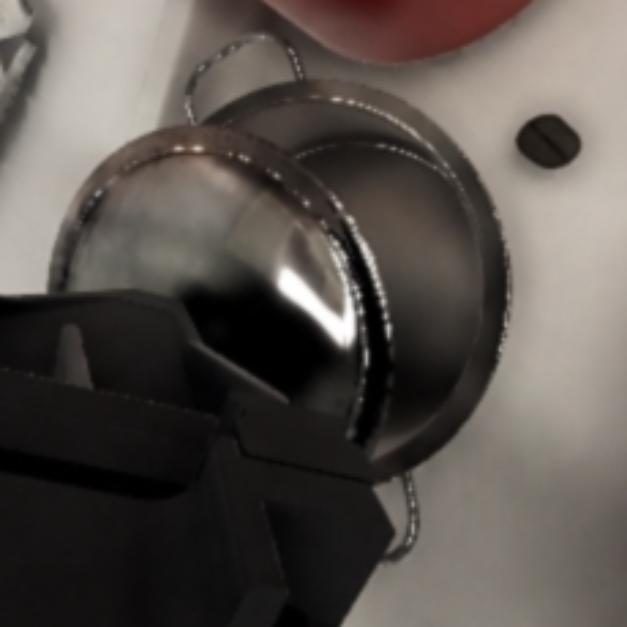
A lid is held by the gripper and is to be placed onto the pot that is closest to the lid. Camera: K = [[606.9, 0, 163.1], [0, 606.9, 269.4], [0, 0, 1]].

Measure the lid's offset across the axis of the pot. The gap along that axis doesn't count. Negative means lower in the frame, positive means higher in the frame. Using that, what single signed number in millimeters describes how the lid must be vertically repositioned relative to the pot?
+9.7 mm

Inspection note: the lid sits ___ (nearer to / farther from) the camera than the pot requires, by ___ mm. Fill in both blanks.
Farther from, 16.7 mm

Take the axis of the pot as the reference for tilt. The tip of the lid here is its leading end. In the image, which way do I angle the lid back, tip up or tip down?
Tip down
